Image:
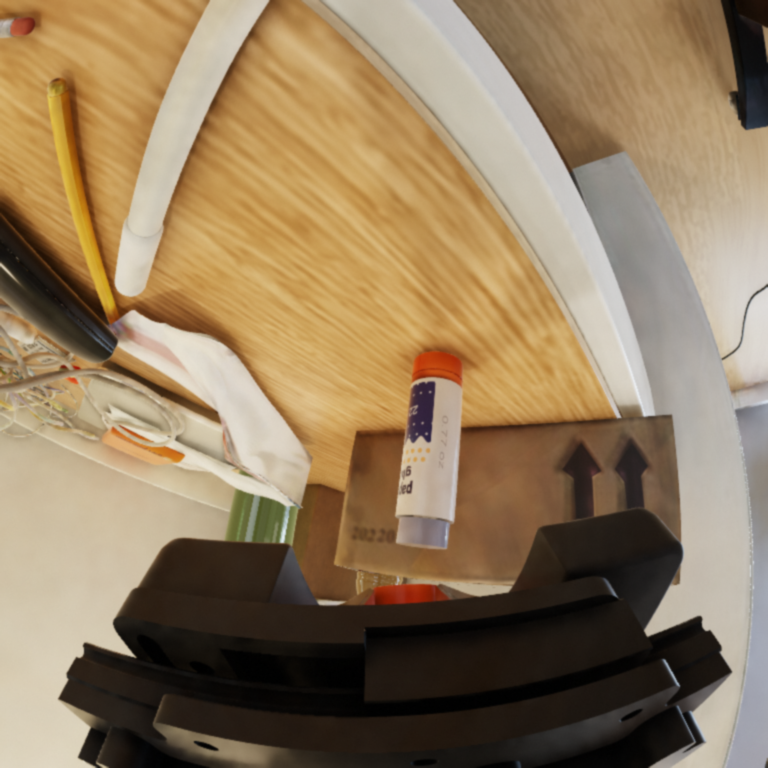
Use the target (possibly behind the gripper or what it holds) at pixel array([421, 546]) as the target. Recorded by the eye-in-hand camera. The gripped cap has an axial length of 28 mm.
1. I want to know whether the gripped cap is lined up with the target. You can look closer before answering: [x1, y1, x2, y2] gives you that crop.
[350, 510, 470, 630]
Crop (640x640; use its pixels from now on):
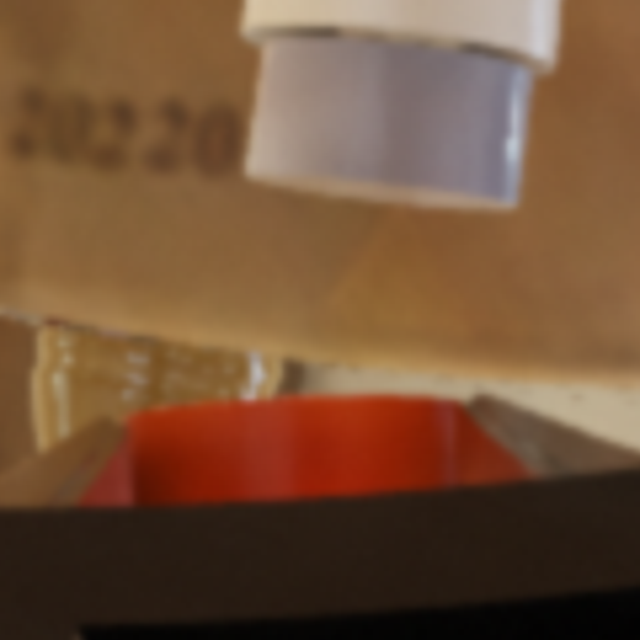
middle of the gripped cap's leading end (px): (293, 414)
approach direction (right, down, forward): [0.15, -0.88, 0.45]
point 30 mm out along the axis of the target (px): (328, 557)
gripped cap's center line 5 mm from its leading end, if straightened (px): (284, 474)
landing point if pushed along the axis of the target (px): (326, 186)

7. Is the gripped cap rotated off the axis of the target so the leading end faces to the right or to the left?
left

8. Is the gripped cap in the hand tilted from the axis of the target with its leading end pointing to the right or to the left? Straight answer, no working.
left

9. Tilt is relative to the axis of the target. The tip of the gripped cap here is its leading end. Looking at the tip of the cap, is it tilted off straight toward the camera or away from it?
Away

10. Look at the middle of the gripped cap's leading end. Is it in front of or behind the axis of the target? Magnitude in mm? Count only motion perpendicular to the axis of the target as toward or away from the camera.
Can't tell exactly from this view: somewhere between 20.0 mm in front and 7.0 mm behind. I'd look again from closer, or from another side.
